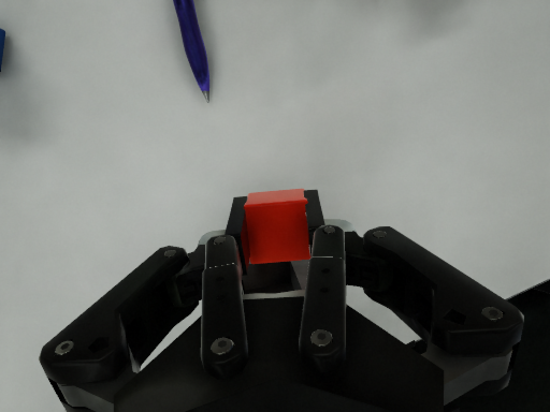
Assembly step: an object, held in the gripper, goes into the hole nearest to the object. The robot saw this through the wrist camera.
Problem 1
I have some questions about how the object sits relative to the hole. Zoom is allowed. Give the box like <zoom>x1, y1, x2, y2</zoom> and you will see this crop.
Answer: <zoom>220, 130, 460, 370</zoom>
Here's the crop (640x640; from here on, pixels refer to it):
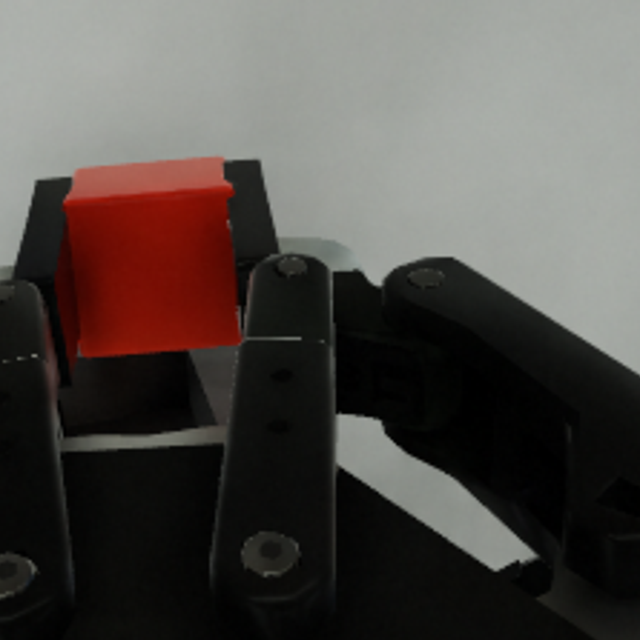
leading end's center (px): (163, 326)
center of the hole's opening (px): (113, 395)
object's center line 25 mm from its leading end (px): (150, 198)
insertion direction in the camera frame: [0.10, 0.92, 0.39]
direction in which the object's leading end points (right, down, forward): [0.10, 0.97, 0.22]
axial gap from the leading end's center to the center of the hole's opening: 19.1 mm
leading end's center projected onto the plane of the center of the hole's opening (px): (172, 410)
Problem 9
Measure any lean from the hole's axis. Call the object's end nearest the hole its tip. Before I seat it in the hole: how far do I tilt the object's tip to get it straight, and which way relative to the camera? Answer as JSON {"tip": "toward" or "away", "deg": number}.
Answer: {"tip": "away", "deg": 10.0}
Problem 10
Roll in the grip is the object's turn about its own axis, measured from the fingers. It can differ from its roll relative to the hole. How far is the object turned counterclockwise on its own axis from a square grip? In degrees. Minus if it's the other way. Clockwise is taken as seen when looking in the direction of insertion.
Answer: 0.7
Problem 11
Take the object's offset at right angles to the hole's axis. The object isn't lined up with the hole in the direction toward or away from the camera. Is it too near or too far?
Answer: Too near
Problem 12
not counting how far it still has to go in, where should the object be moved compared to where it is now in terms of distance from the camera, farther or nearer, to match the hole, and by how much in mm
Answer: farther, 7.5 mm
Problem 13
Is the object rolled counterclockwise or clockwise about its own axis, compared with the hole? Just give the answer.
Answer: clockwise
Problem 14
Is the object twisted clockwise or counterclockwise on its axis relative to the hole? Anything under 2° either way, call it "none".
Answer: clockwise
